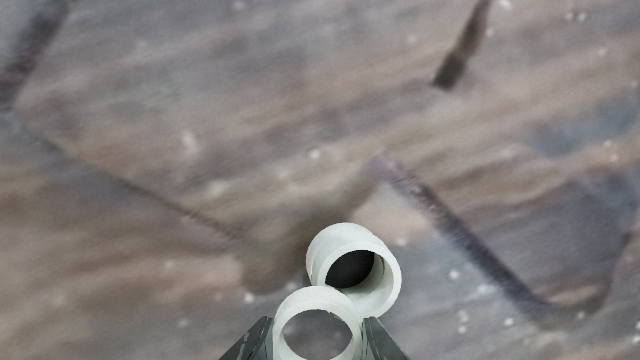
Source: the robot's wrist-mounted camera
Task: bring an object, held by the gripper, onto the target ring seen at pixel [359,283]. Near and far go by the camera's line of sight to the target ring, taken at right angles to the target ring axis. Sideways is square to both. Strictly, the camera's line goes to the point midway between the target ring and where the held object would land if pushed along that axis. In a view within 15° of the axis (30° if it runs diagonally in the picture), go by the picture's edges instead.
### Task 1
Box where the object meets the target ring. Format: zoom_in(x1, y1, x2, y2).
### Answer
zoom_in(170, 80, 450, 360)
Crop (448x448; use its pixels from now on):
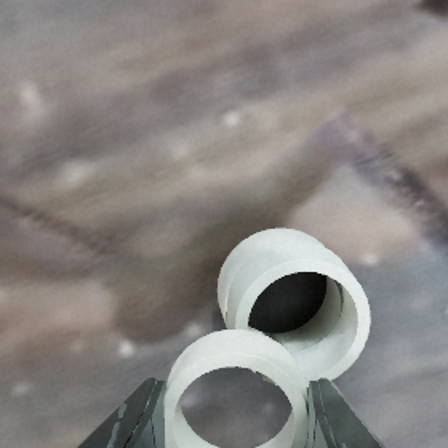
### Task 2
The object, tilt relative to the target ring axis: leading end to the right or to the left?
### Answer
Right
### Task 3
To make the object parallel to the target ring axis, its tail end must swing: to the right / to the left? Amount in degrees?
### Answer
Right, 7°
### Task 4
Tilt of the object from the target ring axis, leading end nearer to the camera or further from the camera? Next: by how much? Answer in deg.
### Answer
Further, 7°
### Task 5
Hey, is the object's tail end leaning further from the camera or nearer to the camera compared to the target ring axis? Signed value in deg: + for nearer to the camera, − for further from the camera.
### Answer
7
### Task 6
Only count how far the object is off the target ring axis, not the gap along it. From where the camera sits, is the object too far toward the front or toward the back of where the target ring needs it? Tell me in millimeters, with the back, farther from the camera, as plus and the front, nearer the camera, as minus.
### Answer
+5 mm
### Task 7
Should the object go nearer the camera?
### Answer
Yes
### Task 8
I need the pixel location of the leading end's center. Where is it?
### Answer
[236, 396]
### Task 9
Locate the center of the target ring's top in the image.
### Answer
[303, 325]
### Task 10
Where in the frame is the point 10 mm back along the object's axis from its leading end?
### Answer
[234, 423]
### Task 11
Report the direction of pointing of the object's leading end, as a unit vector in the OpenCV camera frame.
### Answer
[0.03, -0.16, 0.99]
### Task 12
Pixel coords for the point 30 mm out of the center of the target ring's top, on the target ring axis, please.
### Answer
[350, 415]
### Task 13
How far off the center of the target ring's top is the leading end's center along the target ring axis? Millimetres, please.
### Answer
3 mm
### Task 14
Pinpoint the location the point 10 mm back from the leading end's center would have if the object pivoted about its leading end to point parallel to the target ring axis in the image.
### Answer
[245, 427]
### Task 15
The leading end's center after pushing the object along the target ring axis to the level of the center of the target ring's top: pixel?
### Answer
[233, 387]
